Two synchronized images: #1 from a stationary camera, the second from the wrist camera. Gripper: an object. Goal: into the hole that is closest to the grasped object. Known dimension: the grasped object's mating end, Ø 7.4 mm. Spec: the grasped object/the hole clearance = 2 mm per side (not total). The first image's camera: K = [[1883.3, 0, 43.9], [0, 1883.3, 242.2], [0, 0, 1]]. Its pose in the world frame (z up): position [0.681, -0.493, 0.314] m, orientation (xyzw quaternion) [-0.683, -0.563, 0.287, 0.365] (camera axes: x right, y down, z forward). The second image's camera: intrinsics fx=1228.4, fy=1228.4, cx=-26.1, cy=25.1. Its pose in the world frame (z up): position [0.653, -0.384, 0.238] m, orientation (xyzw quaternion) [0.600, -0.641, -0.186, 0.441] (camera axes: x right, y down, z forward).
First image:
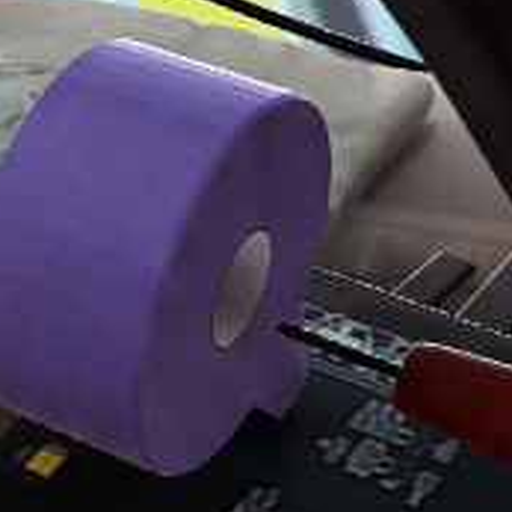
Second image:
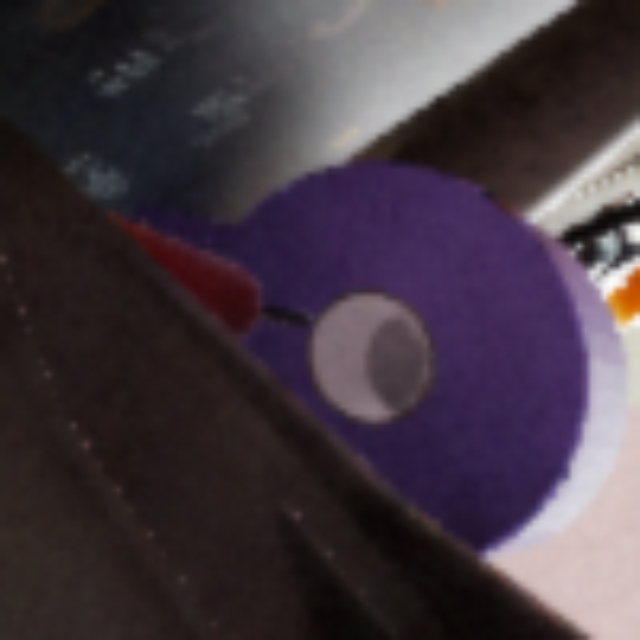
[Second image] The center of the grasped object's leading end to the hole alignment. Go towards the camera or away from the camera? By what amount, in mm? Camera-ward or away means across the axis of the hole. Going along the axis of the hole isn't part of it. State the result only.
5.4 mm towards
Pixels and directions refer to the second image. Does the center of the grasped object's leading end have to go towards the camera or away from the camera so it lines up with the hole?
Towards
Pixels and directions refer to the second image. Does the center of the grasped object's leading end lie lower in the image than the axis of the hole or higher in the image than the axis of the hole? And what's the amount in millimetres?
2.0 mm higher
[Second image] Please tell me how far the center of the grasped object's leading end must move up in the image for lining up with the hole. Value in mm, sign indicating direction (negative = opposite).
-2.0
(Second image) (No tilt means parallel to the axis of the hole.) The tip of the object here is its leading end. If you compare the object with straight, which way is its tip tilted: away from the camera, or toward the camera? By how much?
Toward the camera, 9.1 degrees
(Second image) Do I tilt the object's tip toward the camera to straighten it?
No.
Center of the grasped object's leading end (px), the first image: [270, 323]
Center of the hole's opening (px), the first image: [242, 289]
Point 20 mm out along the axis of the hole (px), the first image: [443, 364]
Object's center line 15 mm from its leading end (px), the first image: [421, 381]
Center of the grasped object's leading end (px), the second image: [310, 321]
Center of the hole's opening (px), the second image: [369, 356]
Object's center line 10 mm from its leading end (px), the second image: [252, 308]
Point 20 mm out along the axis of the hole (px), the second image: [284, 339]
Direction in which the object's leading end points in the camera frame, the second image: [0.71, 0.27, 0.65]
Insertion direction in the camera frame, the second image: [0.59, 0.27, 0.76]
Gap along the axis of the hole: 1.9 mm
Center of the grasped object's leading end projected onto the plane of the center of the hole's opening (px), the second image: [318, 323]
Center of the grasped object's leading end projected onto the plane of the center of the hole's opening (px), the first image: [252, 317]
